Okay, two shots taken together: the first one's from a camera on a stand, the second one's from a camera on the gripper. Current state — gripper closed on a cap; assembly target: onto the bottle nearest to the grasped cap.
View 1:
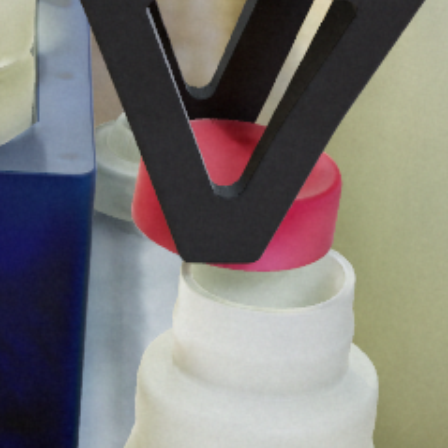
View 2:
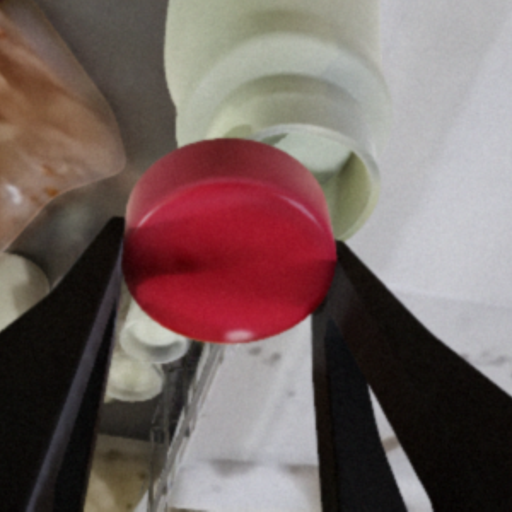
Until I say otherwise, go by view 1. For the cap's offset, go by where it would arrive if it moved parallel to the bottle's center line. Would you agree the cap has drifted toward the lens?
No
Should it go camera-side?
Yes.
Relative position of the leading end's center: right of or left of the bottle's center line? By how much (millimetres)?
Left, 7.4 mm
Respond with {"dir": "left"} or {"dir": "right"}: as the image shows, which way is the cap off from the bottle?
{"dir": "left"}
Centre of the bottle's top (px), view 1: [268, 270]
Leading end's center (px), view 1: [232, 225]
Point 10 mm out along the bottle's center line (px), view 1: [272, 222]
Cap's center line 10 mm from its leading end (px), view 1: [240, 177]
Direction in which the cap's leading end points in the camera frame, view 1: [-0.17, 0.90, 0.40]
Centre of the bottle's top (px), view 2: [291, 196]
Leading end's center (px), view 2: [225, 224]
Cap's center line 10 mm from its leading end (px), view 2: [227, 257]
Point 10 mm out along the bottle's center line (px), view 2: [296, 232]
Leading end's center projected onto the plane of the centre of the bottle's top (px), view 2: [225, 212]
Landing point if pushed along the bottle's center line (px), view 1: [230, 241]
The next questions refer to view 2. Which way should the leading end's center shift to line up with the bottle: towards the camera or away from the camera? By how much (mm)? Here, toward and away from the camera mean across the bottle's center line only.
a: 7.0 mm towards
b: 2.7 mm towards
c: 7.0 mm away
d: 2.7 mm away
b
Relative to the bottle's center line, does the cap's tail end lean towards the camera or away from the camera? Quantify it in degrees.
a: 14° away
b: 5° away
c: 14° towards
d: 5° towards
d
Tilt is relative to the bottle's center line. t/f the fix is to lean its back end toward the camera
false
